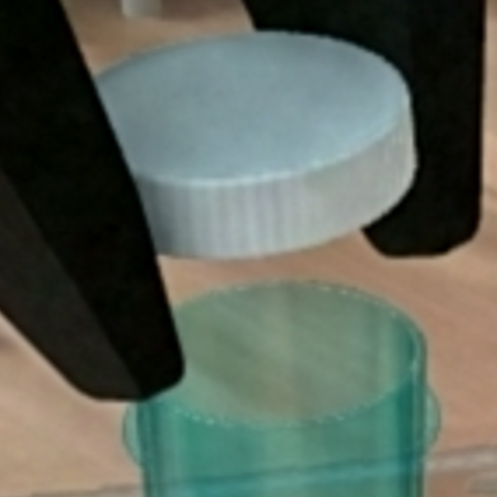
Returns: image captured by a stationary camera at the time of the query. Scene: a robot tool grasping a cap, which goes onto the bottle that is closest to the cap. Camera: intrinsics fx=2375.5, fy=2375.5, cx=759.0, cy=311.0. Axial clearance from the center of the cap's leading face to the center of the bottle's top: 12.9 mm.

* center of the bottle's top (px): (280, 349)
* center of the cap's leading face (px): (243, 177)
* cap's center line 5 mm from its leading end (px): (236, 119)
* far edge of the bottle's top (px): (276, 278)
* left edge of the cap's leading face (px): (68, 192)
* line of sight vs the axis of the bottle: 59°
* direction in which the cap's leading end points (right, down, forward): [-0.01, 0.86, 0.52]
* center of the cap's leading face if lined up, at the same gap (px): (274, 202)
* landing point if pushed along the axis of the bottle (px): (250, 322)

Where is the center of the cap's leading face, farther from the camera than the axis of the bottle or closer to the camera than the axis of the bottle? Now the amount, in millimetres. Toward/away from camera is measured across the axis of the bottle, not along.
farther, 4 mm

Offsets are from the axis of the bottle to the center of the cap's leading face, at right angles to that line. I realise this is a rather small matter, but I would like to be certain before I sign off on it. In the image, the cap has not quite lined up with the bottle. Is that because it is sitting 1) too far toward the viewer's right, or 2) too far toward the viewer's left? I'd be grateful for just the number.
2

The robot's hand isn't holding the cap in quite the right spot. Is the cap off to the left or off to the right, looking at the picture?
It's off to the left.

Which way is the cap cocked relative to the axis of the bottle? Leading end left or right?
right

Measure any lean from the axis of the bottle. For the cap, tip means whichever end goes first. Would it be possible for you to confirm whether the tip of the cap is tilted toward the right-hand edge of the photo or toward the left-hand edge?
It is tilted toward the right-hand edge.

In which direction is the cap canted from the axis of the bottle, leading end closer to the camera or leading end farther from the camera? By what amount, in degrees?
farther, 1°

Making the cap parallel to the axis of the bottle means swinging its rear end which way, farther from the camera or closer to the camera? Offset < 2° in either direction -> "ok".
ok
